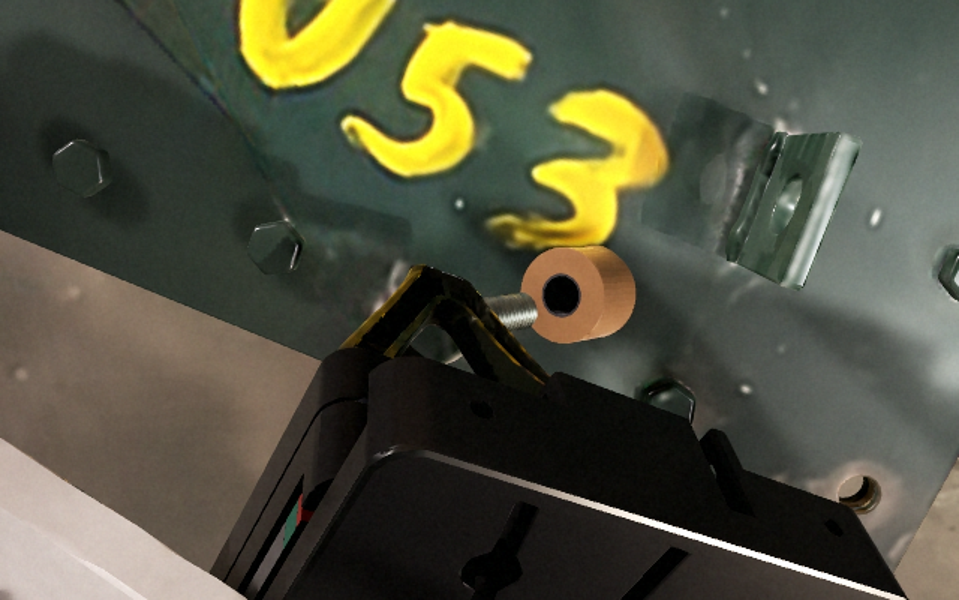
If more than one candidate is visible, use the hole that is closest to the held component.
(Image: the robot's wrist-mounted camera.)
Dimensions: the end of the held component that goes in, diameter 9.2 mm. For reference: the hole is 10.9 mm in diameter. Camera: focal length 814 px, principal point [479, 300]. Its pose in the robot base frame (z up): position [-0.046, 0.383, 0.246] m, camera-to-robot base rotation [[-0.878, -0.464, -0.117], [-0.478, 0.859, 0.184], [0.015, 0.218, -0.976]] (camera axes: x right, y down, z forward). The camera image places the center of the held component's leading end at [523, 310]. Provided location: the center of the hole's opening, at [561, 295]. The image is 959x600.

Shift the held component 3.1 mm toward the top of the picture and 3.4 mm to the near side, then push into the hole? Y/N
No. That move goes the wrong way. Swing the held component's tail end 3° toward the top of the picture and 5° to the near side, pivoting on its leading end. Shift the held component 3.1 mm toward the top of the picture and 3.4 mm to the far side. Then guide it straight in.
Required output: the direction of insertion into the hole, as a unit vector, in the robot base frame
[-0.56, -0.14, -0.81]
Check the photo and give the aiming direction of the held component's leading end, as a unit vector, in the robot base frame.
[-0.59, -0.23, -0.77]
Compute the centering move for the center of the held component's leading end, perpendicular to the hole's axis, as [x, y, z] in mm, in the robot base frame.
[3.8, -0.6, -2.5]
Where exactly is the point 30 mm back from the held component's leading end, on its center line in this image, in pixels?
[447, 324]
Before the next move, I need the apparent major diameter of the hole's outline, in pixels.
39 px
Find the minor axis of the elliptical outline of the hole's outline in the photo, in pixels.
34 px
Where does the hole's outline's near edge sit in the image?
[578, 293]
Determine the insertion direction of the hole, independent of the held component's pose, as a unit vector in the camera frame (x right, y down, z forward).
[0.55, -0.04, 0.83]
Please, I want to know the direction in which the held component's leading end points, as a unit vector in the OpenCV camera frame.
[0.62, -0.09, 0.78]
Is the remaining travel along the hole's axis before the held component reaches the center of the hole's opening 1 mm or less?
no
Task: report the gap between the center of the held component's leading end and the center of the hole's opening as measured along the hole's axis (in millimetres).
27.2 mm
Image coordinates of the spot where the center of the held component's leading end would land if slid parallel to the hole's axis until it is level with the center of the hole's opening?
[572, 305]
